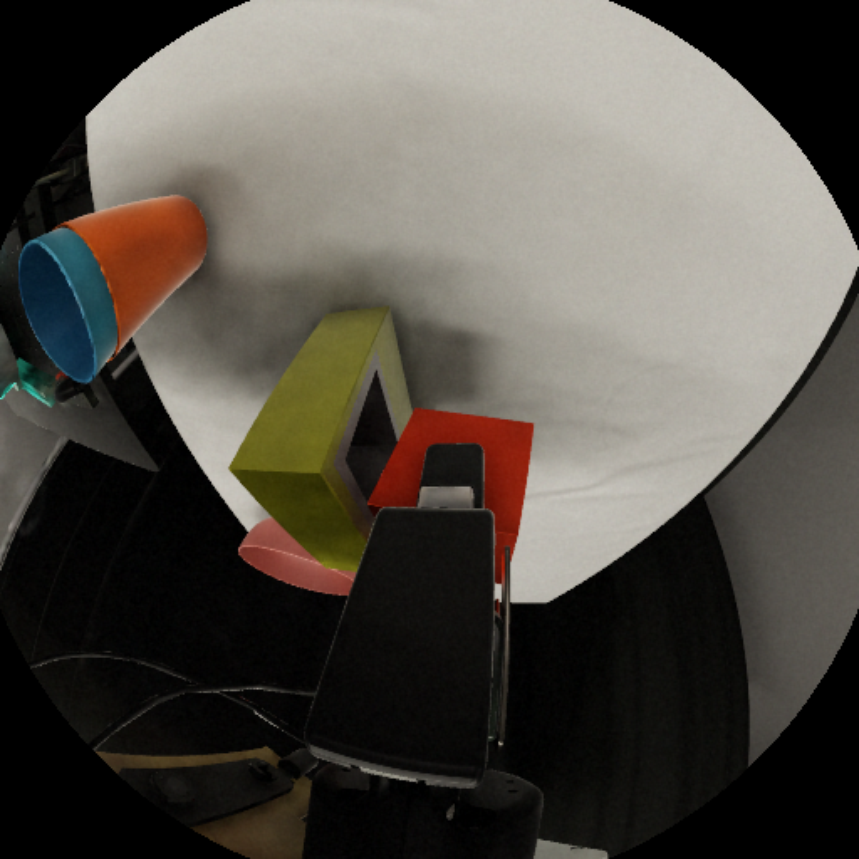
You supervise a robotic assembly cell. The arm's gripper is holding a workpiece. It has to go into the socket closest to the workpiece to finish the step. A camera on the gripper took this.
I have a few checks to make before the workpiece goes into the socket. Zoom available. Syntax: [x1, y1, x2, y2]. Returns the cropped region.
[260, 340, 620, 700]
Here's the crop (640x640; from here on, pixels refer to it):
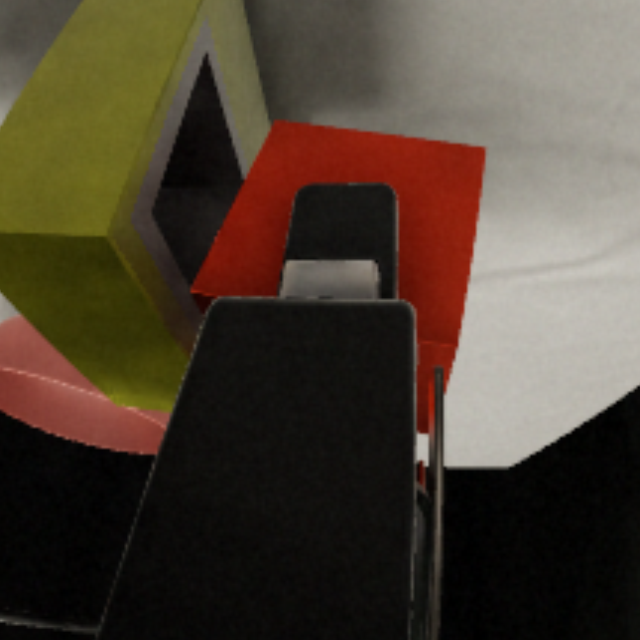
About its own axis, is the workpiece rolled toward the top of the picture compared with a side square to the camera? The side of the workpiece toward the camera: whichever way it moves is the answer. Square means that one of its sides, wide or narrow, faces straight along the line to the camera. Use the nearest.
yes
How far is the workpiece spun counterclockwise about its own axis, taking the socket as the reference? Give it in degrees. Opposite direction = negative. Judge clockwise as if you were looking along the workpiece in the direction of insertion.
-1
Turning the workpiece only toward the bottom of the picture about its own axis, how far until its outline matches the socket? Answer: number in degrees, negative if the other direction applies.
1
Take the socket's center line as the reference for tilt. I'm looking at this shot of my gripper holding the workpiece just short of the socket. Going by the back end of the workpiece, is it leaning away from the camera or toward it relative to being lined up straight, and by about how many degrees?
Toward the camera, 7°
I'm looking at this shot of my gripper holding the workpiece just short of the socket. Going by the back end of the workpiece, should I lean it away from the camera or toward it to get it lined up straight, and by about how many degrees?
Away from the camera, 7°
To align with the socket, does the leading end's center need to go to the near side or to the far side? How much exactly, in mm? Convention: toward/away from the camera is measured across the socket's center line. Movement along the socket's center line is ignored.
Unclear from this view: probably between 12.0 mm to the near side and 1.0 mm to the near side. I'd look again from closer, or from another side.
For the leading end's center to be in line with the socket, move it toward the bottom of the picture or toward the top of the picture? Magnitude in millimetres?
up, 17.1 mm
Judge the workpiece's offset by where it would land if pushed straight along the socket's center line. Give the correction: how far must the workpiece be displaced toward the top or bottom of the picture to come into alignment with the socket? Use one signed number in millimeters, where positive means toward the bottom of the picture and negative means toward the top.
-17.1 mm
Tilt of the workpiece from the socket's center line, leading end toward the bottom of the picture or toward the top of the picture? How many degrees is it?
up, 10°
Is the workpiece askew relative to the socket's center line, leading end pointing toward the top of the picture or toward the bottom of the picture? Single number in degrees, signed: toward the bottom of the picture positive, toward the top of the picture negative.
-10
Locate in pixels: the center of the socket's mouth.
(209, 197)
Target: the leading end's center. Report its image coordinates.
(256, 262)
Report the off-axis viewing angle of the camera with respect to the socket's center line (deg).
72°
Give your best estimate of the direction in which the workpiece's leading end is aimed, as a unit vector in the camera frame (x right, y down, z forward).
[-0.95, -0.14, 0.29]
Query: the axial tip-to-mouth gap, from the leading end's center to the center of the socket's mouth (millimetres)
11.6 mm
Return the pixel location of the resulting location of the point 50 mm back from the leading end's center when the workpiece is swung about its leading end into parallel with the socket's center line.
(448, 261)
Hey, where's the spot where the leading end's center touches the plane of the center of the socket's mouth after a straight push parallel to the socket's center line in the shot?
(214, 261)
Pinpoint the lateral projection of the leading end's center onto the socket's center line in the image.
(252, 196)
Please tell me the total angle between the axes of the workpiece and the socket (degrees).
12°
